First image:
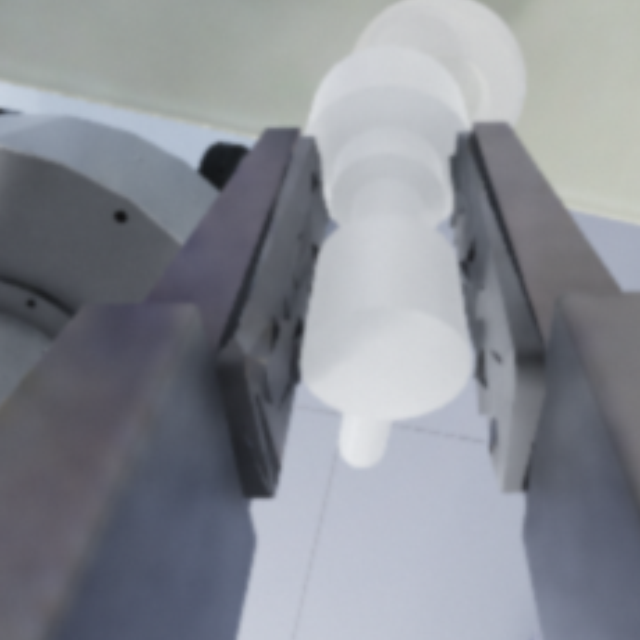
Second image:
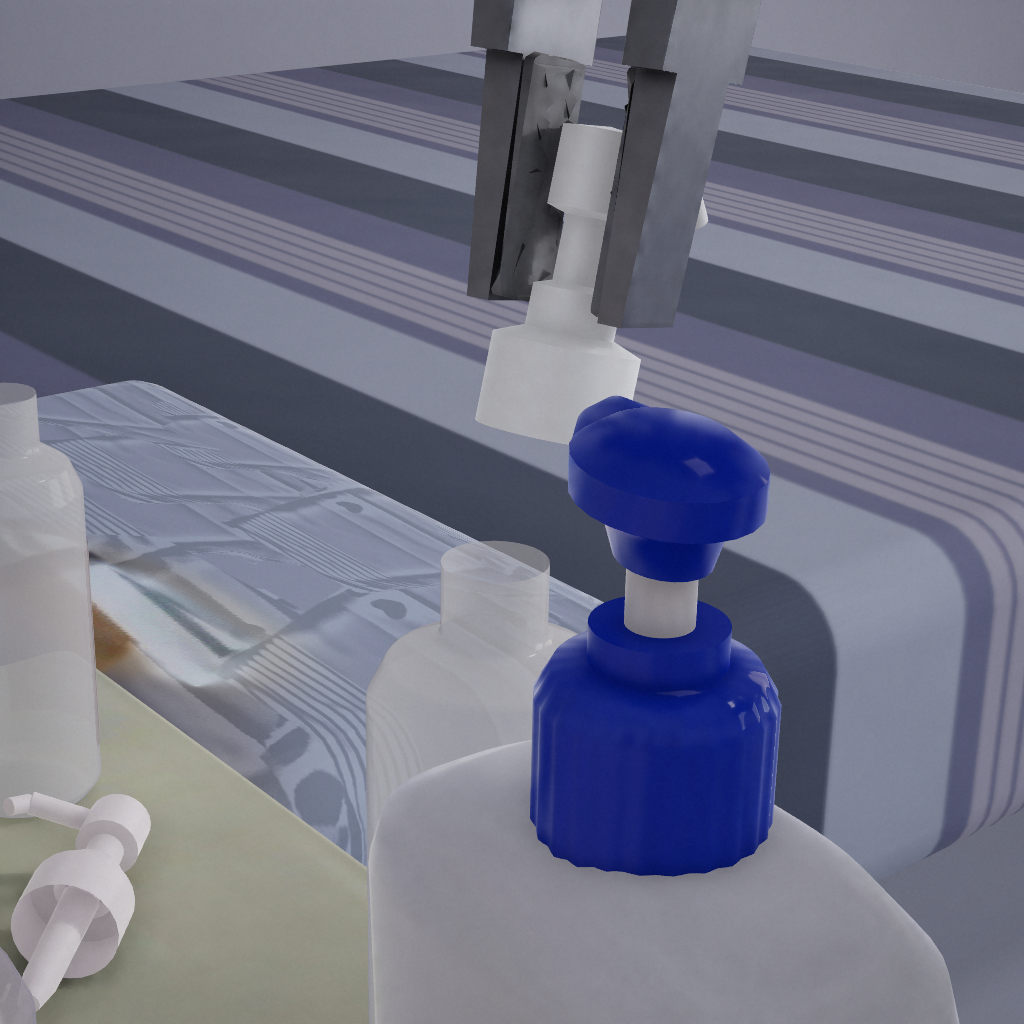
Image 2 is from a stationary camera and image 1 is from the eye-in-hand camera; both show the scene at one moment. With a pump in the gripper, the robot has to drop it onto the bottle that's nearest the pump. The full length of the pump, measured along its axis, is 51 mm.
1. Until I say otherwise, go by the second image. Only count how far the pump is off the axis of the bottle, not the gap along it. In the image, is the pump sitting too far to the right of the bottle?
Yes
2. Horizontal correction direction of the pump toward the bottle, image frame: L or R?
L
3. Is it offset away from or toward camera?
Toward
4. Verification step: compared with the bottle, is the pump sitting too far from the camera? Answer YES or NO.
NO
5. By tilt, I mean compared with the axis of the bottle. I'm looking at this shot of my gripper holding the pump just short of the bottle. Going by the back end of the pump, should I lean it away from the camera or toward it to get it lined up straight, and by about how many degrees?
Toward the camera, 15°
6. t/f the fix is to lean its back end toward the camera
true
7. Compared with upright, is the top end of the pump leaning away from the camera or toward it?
away
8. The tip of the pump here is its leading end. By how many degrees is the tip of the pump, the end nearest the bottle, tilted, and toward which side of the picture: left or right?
12° to the left
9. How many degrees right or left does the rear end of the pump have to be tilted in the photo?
12° left.
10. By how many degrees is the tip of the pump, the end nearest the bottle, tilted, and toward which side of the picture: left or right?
12° to the left
